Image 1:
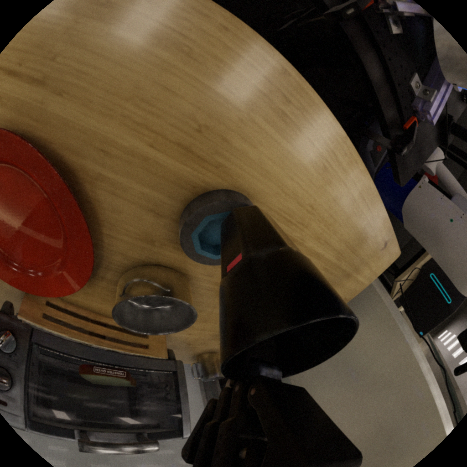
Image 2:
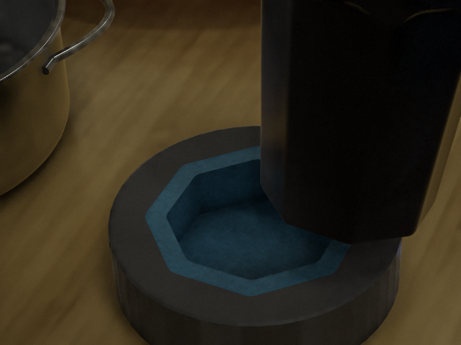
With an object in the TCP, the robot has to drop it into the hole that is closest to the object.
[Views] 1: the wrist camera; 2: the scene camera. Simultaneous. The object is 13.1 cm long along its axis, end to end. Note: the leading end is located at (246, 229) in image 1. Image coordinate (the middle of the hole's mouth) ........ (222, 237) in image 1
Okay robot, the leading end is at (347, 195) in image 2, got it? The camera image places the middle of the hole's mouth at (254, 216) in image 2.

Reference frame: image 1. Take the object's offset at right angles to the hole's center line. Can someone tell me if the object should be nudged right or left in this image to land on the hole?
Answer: It should be nudged left.
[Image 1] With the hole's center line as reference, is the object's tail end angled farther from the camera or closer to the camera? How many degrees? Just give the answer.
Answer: 10° closer
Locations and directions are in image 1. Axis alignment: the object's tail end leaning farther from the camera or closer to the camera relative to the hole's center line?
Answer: Closer
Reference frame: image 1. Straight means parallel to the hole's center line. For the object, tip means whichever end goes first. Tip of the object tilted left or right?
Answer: Right
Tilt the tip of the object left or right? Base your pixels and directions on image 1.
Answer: Left
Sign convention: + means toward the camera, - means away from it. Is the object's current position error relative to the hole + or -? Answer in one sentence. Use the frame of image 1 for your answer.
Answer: The error is +.
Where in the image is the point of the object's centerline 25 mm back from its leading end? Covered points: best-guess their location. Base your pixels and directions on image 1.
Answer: (252, 243)
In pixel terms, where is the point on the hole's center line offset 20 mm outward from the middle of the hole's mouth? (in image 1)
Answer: (226, 250)
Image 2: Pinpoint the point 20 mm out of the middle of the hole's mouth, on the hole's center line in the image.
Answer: (253, 169)
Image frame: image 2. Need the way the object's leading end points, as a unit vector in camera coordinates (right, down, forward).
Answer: [-0.08, 0.84, 0.54]
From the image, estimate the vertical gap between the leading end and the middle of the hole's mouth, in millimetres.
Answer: 19.8
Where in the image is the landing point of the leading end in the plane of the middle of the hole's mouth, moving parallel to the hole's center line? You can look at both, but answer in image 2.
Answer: (346, 242)
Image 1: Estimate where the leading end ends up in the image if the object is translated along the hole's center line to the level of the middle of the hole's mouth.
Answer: (241, 217)
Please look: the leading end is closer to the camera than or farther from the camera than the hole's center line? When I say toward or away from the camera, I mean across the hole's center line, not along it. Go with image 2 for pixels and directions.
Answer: Closer
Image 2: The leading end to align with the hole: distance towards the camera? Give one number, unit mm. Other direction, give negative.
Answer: -12.3
